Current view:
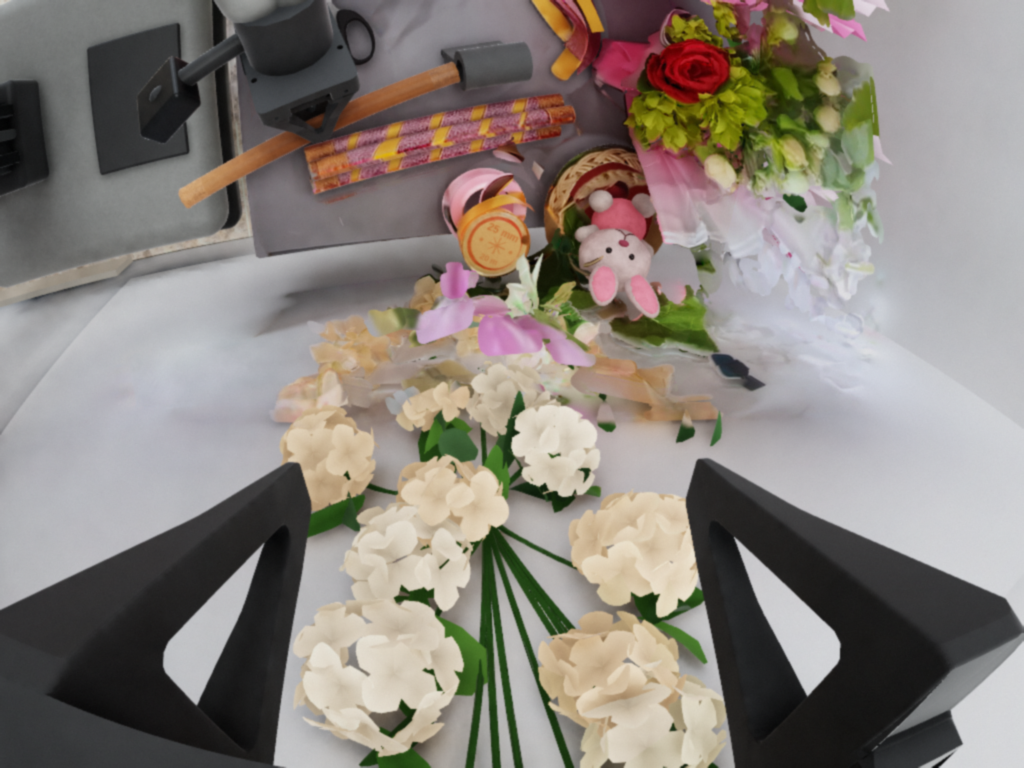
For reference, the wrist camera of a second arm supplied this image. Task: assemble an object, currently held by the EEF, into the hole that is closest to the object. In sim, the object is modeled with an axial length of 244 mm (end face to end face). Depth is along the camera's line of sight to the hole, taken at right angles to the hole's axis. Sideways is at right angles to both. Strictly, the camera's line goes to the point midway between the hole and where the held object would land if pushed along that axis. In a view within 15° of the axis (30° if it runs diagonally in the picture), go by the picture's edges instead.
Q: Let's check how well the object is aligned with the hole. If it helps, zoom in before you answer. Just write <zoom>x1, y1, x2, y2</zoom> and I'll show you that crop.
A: <zoom>380, 30, 480, 130</zoom>
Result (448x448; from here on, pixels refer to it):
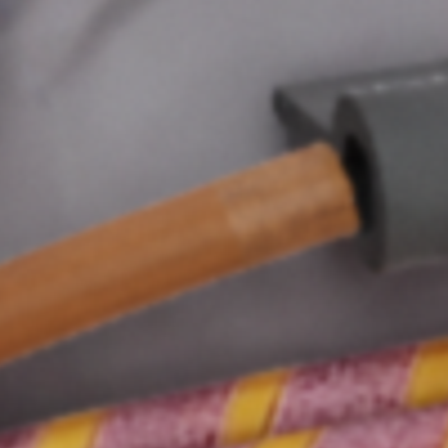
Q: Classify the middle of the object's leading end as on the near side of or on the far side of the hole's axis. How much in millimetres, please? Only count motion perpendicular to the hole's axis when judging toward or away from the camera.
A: Can't tell exactly from this view: somewhere between 11.0 mm to the near side and 4.0 mm to the far side. I'd look again from closer, or from another side.
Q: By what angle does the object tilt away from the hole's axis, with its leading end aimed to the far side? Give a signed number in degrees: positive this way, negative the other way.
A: -1
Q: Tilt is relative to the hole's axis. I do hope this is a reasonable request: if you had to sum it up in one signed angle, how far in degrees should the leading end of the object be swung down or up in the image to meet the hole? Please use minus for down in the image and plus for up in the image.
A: -9°
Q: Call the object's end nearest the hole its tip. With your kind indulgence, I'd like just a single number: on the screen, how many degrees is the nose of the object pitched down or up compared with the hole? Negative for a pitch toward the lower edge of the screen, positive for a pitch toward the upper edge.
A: +9°
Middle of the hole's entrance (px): (358, 183)
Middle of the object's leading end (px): (342, 185)
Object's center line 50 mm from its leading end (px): (81, 281)
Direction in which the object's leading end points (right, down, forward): [0.91, -0.41, 0.08]
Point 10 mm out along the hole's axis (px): (305, 192)
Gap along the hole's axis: 4.2 mm
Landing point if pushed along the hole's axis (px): (365, 181)
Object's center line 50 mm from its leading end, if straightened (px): (70, 240)
